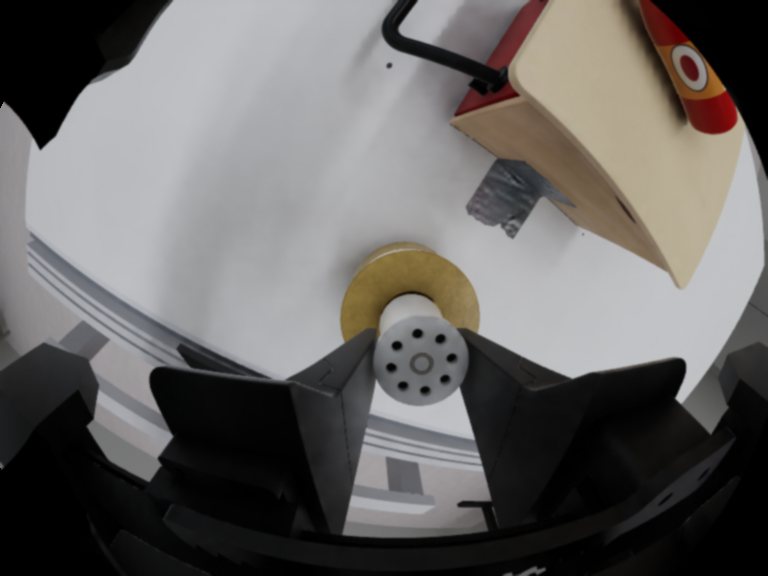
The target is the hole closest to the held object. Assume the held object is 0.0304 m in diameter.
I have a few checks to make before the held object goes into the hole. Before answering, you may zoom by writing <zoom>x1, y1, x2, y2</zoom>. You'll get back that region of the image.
<zoom>350, 270, 480, 400</zoom>
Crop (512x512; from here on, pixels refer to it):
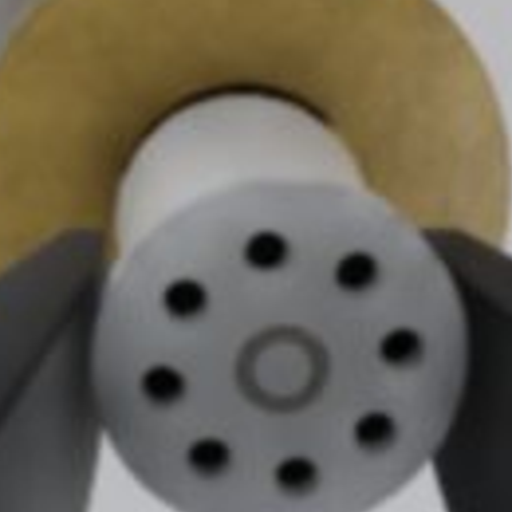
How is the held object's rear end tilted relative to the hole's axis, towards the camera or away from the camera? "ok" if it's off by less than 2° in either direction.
towards
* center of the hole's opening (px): (241, 205)
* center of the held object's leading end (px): (240, 215)
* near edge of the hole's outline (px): (210, 87)
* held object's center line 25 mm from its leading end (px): (255, 268)
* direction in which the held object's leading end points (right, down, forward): [0.03, -0.09, 1.00]
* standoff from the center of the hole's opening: 3.1 mm
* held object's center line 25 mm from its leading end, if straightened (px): (257, 281)
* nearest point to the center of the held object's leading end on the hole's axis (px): (242, 212)
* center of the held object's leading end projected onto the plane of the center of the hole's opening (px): (239, 209)
